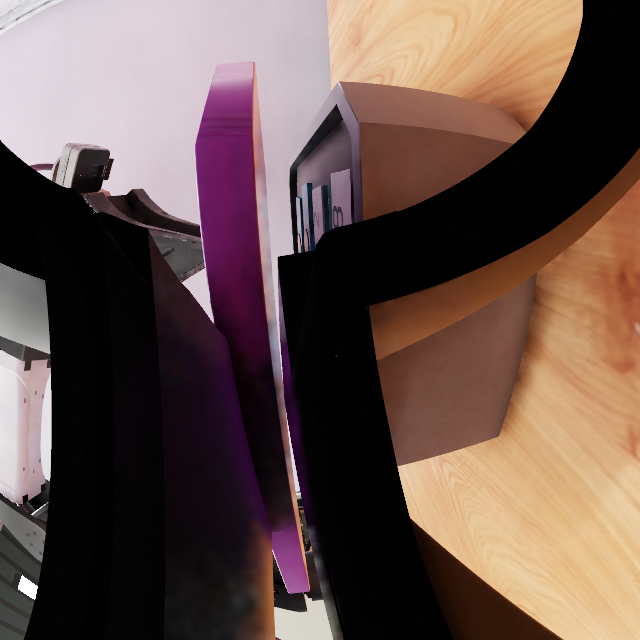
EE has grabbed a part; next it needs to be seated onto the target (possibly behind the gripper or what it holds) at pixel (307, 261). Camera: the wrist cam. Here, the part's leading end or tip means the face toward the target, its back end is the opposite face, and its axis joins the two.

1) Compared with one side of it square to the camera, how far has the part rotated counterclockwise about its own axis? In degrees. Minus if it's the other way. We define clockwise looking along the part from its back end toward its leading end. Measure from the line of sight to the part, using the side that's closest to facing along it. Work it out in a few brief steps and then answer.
Across its leading end, its midline runs from [263, 146] to [286, 417]
Square to the camera, that would run from [264, 159] to [288, 438]
So it's rolled about 18° clockwise
Final answer: -18
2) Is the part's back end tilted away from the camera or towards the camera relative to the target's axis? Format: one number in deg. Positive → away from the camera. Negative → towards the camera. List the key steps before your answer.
If it were straight, the part would be seen about 90° from end-on
It's seen about 90° from end-on
Its back end leans 90 - 90 = 0°
Final answer: 0
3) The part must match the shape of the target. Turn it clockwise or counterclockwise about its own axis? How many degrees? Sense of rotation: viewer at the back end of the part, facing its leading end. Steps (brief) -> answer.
Across its leading end, its midline runs from [263, 146] to [286, 417]
Matched to the target, that would run from [263, 146] to [286, 418]
So it's rolled about 1° clockwise
Final answer: 1° counterclockwise
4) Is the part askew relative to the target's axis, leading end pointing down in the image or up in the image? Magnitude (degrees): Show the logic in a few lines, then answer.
Leading end at [273, 299]
10 mm back along its center line: [250, 301]
If it were straight, that would be at [250, 301]
The difference has a component of 0.2 px up in the image
At about 2.3 px/mm, that's 0.2 / 2.3 = 0.1 mm
Its back end leans asin(0.1 / 10) = 1° that way, so its leading end points down in the image
Final answer: 1° down
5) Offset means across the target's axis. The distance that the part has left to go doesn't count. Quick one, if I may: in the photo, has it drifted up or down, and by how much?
Down, 16.7 mm
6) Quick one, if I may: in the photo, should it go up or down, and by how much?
Up, 16.7 mm
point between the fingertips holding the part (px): [268, 379]
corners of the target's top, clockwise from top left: [354, 55], [358, 503], [297, 313], [287, 162]
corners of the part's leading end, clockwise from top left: [251, 5], [313, 606], [278, 338], [265, 169]
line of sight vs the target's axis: 83°
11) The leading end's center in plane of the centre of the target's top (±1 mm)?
no
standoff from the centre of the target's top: 20.1 mm
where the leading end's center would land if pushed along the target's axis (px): [319, 294]
